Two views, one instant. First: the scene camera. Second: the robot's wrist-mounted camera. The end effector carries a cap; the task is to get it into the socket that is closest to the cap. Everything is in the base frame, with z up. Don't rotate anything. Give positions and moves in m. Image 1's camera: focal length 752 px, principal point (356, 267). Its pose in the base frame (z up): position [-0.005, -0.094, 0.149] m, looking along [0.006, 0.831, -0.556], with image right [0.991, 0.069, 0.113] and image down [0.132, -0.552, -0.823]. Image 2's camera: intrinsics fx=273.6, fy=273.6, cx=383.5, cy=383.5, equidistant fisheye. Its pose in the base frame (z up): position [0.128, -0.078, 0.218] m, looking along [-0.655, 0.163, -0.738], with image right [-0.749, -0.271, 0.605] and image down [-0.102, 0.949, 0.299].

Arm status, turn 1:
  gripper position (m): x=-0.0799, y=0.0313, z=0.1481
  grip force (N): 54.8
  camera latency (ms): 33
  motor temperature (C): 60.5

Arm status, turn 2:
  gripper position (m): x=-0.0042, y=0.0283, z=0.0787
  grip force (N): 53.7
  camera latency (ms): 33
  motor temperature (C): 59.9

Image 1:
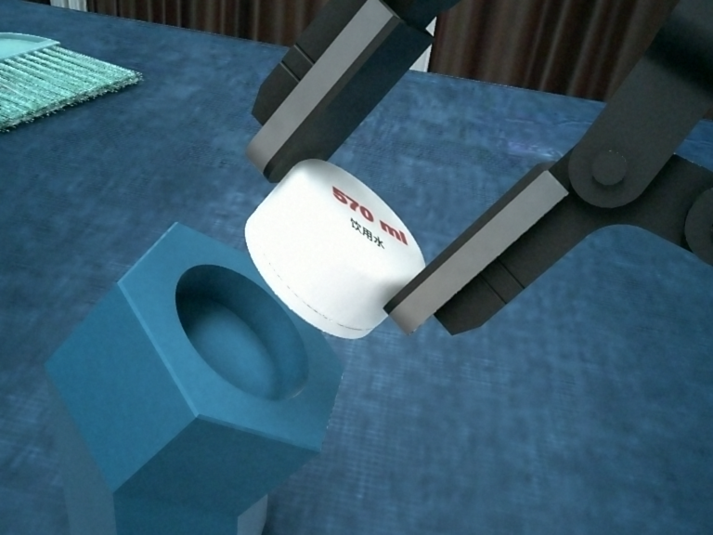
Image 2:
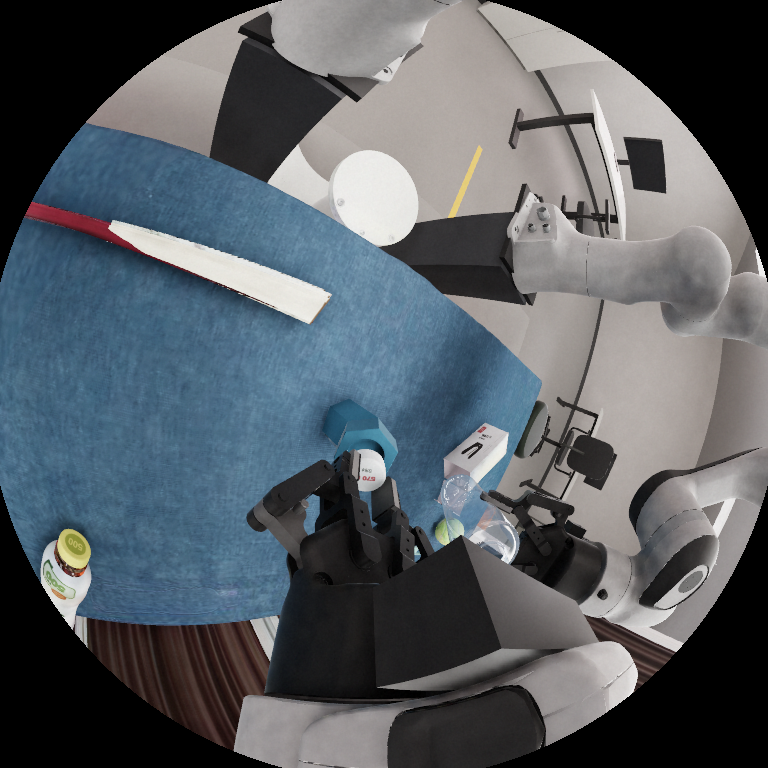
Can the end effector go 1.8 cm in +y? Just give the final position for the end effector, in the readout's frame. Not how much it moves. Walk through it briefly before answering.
Now at x=-0.0042, y=0.0283, z=0.0787
Move by x=0.0000, y=0.0180, z=0.0000
x: -0.0042 + 0.0000 = -0.0042
y: 0.0283 + 0.0180 = 0.0463
z: 0.0787 + 0.0000 = 0.0787
So: x=-0.0042, y=0.0463, z=0.0787
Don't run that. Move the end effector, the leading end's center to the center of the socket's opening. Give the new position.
x=-0.0167, y=0.0293, z=0.0618
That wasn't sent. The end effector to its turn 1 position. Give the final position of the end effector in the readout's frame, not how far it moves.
x=-0.0799, y=0.0313, z=0.1481
